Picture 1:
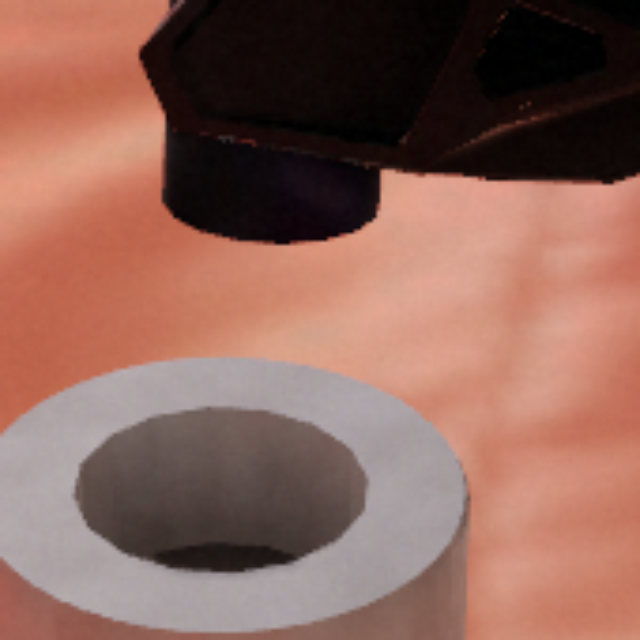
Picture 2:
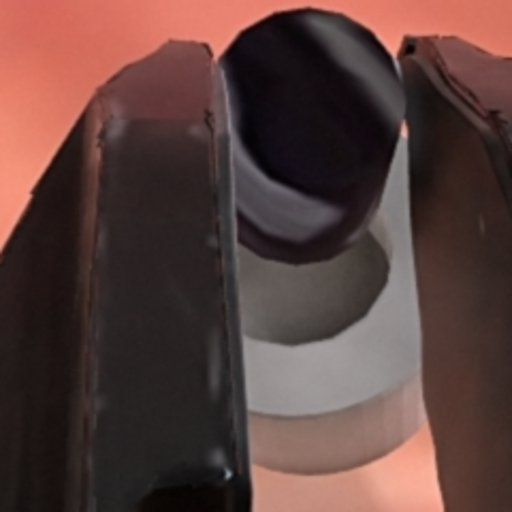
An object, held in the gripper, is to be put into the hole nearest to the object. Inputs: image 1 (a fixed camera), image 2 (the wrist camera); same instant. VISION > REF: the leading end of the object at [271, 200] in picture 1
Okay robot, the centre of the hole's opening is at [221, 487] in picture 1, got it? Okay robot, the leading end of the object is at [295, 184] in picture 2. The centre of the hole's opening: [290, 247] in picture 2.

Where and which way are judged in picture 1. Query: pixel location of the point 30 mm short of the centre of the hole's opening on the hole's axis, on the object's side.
[218, 111]

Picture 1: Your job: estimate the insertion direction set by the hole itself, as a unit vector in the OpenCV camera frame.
[-0.01, 0.86, 0.51]

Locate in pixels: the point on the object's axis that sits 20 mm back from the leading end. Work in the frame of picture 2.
[310, 74]

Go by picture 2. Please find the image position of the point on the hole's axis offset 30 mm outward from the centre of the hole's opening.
[263, 115]

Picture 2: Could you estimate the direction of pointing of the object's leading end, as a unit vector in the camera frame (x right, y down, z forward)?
[0.05, 0.49, 0.87]

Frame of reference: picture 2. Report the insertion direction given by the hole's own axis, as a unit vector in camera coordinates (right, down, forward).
[0.18, 0.49, 0.85]

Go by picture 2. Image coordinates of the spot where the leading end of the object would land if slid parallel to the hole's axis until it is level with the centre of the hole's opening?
[311, 275]

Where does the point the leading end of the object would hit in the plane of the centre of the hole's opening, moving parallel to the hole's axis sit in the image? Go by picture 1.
[271, 478]

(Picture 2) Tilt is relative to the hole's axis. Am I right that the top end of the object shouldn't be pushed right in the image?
Yes

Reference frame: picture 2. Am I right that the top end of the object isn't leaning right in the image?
No

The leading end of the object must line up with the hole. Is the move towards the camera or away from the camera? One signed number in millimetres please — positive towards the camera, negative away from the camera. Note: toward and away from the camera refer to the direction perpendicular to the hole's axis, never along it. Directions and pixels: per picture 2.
-3.3

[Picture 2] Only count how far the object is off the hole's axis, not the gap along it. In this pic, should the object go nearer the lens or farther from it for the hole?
Farther

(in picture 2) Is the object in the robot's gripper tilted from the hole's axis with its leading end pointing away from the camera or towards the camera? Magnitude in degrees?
Away, 1°

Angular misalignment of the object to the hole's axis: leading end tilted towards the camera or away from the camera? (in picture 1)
Towards

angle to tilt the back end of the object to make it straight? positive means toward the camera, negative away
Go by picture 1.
+7°
